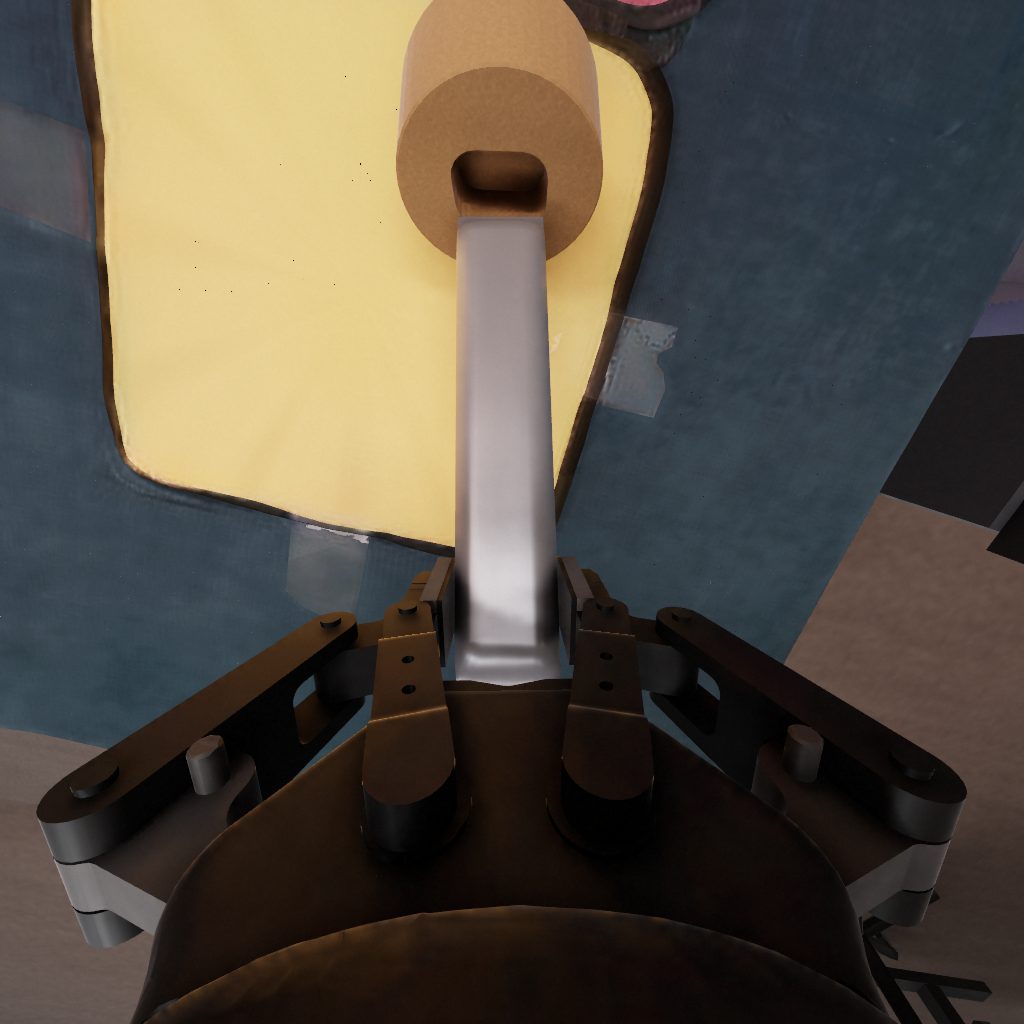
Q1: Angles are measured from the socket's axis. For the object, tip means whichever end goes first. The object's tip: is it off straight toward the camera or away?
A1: Toward, by 3.3°.
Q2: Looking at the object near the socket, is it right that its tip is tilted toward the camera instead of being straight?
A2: Yes
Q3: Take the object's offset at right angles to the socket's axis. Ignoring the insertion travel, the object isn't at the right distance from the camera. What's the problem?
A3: It's too far from the camera.
